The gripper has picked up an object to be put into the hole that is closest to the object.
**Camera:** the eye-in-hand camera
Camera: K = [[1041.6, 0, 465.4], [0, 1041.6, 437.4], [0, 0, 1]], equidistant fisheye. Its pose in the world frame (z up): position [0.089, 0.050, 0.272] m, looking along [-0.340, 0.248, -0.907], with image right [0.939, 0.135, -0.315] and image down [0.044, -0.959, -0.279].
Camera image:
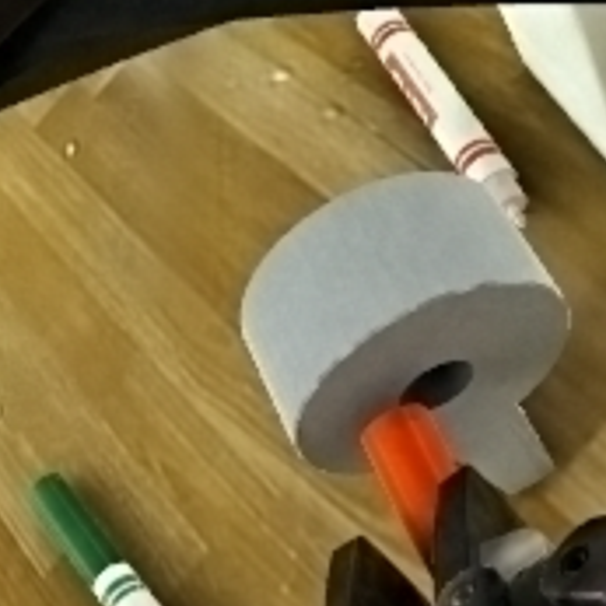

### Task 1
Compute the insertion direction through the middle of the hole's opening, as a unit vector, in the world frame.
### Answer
[-0.59, 0.81, 0.00]

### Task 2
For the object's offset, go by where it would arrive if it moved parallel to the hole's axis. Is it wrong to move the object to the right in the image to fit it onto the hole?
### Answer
No

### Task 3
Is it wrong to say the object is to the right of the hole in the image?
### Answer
Yes

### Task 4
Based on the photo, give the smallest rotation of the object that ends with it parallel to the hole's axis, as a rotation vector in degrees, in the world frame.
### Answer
[-3, -2, 1]

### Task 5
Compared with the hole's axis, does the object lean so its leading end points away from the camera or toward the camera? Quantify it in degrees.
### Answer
4 degrees toward

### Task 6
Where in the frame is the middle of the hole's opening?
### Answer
(437, 387)

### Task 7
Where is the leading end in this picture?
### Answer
(393, 424)

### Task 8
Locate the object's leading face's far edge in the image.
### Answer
(400, 435)

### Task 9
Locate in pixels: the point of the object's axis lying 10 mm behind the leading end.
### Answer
(415, 466)

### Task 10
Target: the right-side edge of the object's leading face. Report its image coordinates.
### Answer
(425, 407)

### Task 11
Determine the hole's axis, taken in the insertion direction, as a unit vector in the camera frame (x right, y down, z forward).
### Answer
[-0.45, -0.80, 0.40]

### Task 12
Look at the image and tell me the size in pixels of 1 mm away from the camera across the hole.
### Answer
2.2

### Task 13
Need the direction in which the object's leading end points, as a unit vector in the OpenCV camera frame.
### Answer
[-0.45, -0.83, 0.34]

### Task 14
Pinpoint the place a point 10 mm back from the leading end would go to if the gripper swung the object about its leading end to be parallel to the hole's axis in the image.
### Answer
(414, 464)

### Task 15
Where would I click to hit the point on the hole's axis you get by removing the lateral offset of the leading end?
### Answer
(448, 406)

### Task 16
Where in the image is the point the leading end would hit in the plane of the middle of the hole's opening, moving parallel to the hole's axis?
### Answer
(382, 403)
